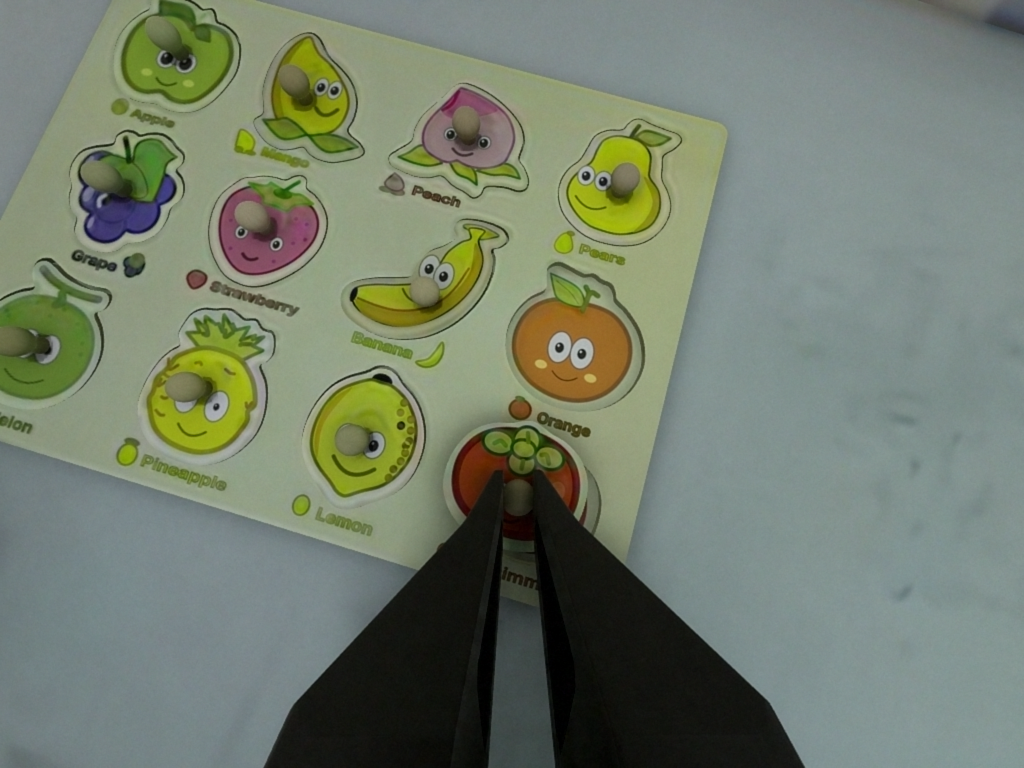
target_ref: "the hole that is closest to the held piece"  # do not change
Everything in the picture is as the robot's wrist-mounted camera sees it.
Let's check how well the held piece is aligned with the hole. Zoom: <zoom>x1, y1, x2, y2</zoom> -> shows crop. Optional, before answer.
<zoom>370, 330, 670, 630</zoom>
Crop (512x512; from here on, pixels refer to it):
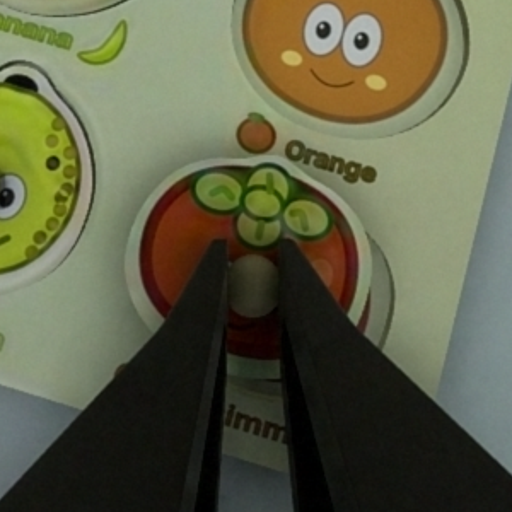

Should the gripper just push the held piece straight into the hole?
Not yet. Move the held piece 7 mm right and 10 mm down in the image. Then slide it straight in.
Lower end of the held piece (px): (247, 259)
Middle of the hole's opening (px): (277, 296)
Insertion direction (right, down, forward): [-0.01, 0.11, 0.99]
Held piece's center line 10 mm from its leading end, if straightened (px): (248, 269)
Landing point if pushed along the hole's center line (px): (247, 254)
